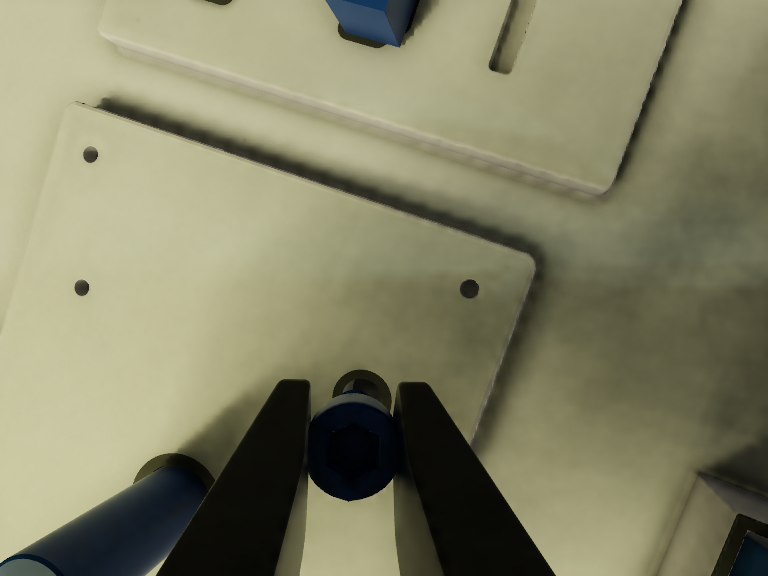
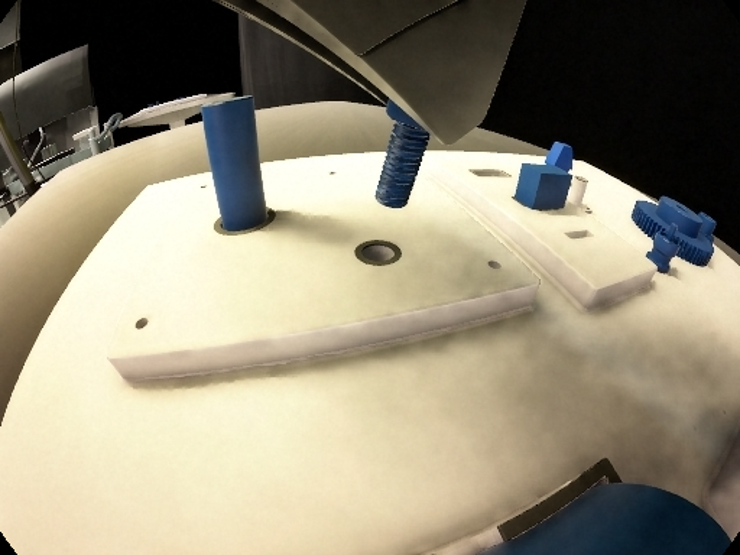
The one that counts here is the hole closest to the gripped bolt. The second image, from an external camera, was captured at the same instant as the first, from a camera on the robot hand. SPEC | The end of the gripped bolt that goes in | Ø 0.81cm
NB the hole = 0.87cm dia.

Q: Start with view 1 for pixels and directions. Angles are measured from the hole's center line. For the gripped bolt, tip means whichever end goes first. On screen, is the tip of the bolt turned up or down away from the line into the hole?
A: down
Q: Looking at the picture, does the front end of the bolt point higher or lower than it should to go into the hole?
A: lower
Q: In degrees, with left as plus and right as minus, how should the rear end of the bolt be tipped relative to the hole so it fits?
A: +14°
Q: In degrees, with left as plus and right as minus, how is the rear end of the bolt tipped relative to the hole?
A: -14°
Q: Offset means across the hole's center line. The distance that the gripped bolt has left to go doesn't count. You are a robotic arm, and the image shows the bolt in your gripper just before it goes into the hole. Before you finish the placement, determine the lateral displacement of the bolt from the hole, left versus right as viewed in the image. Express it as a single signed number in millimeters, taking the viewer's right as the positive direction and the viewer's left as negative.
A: +2 mm
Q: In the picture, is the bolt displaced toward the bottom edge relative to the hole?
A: No
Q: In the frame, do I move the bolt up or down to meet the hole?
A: down
